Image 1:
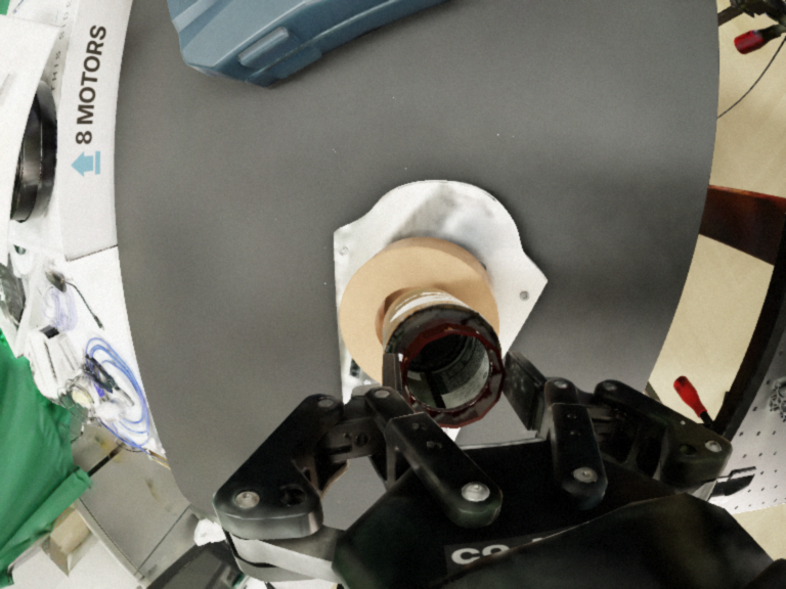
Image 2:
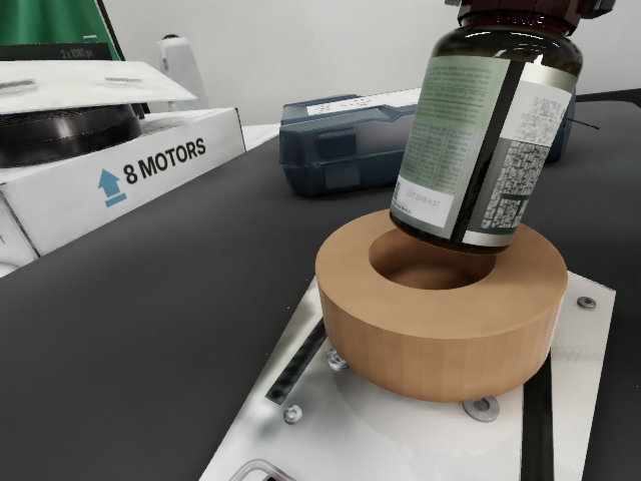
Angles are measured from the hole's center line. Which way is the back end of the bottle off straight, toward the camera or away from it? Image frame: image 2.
Away from the camera, by 13°.
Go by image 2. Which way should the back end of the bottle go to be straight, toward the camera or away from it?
Toward the camera, by 13°.
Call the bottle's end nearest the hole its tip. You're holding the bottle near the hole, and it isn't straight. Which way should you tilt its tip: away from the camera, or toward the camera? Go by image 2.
away
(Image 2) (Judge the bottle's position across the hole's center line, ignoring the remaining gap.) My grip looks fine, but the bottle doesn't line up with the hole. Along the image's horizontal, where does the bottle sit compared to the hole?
To the right of it.
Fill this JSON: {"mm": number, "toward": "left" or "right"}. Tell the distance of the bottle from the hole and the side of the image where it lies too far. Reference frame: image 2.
{"mm": 8, "toward": "right"}
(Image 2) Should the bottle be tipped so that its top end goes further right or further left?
left
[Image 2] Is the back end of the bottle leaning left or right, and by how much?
Right, 14°
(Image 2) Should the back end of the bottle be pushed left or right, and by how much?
Left, 14°
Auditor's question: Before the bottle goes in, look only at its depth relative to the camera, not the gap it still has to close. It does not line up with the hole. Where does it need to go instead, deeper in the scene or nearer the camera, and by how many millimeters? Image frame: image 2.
Nearer the camera, 4 mm
